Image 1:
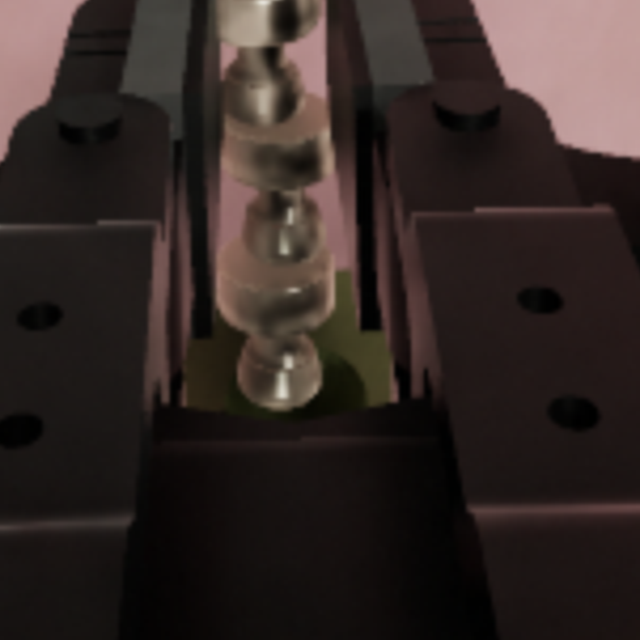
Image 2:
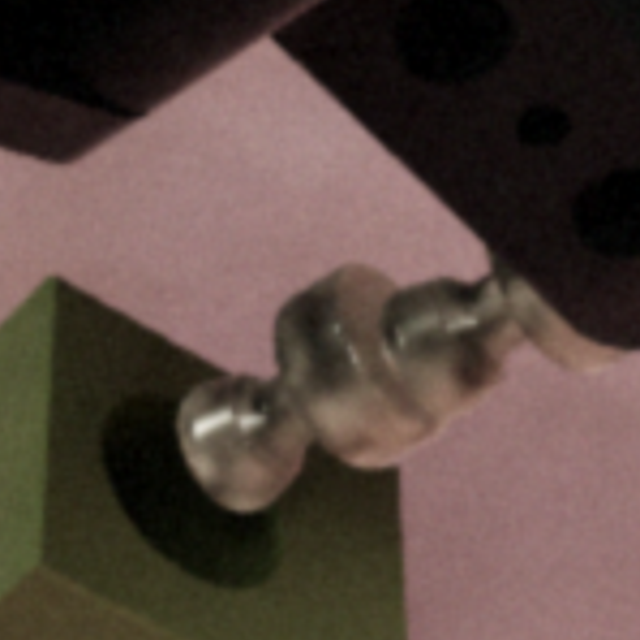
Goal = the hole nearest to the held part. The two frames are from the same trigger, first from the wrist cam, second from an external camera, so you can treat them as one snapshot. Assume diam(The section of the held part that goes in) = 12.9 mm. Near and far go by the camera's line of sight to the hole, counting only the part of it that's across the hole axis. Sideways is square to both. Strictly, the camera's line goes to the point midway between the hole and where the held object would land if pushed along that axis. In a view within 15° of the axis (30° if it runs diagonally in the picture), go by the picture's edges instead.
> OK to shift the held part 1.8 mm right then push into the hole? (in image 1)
Not yet. Swing the held part's rear end 12° to the near side, pivoting on its leading end. Then make that move, and slide it straight in.
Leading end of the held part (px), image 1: [280, 389]
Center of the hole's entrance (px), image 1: [296, 399]
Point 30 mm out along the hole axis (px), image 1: [290, 188]
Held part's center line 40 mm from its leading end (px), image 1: [266, 54]
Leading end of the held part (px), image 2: [209, 459]
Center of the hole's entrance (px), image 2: [193, 489]
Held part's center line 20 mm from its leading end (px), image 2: [442, 320]
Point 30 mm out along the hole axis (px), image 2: [485, 226]
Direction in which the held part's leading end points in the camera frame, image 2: [-0.74, 0.46, 0.49]
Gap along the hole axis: 1.5 mm
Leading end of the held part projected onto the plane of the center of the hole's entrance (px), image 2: [195, 471]
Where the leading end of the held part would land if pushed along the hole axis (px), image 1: [280, 399]
